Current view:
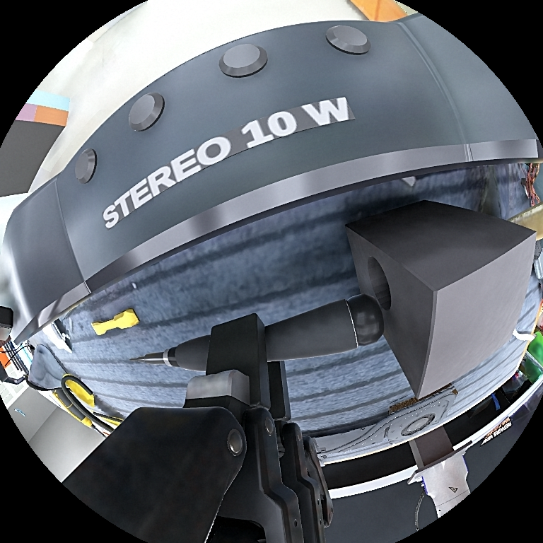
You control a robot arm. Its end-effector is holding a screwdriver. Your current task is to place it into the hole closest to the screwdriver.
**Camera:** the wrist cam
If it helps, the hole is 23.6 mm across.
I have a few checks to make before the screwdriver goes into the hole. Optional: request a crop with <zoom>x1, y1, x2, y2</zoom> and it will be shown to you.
<zoom>220, 190, 410, 380</zoom>
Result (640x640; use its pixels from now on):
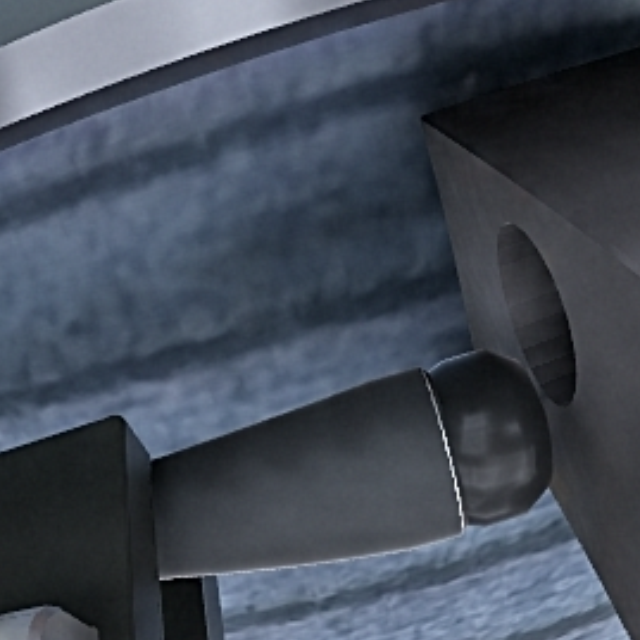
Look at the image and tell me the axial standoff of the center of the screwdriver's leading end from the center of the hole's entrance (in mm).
3
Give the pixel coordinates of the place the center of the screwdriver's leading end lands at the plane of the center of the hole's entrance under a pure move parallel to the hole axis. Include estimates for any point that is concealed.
[566, 409]
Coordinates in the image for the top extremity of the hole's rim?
[501, 226]
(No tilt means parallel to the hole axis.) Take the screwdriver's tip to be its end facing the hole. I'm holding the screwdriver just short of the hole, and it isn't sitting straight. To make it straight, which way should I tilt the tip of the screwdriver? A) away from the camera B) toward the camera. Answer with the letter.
A
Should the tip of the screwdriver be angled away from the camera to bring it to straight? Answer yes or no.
yes
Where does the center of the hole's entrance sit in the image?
[534, 315]
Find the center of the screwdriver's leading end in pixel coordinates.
[543, 418]
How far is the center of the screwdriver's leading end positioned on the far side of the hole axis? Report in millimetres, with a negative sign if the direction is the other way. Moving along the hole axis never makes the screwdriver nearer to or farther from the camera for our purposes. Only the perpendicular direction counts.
0
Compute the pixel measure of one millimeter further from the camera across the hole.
2.4
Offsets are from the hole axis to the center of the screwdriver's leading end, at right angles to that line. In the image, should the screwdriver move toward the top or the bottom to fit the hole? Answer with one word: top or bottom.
top
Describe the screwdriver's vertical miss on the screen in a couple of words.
Too far down
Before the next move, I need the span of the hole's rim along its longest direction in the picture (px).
194
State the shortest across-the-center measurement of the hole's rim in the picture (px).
54
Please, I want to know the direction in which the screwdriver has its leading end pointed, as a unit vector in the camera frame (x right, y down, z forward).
[0.93, -0.29, -0.24]
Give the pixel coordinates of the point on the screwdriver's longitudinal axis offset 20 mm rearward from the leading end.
[387, 466]
